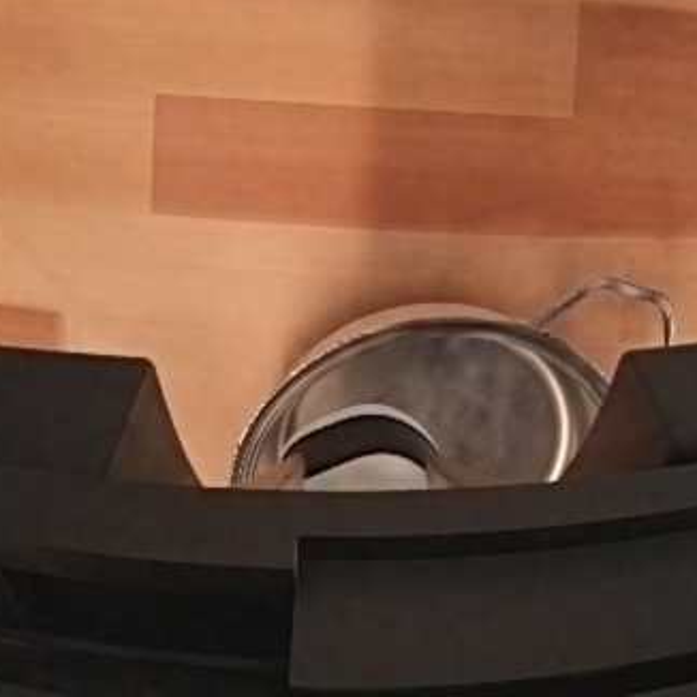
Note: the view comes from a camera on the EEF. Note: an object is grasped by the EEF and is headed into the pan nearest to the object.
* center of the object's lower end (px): (359, 470)
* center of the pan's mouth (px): (439, 508)
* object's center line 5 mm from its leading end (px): (360, 480)
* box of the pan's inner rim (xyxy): [231, 321, 635, 650]
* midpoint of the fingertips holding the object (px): (361, 469)
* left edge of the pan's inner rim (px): (234, 531)
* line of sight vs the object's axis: 28 degrees
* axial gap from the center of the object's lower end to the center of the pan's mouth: 2.0 mm
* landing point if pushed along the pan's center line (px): (359, 465)
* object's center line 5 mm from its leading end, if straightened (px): (360, 481)

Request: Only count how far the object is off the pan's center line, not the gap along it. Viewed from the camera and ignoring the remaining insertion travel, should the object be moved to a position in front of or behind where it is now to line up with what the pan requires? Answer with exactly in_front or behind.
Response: behind

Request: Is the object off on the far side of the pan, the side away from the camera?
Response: No

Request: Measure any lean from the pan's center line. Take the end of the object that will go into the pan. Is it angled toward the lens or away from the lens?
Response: Away from the lens

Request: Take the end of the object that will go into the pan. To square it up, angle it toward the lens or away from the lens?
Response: Toward the lens

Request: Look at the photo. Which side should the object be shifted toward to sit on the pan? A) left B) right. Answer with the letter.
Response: B
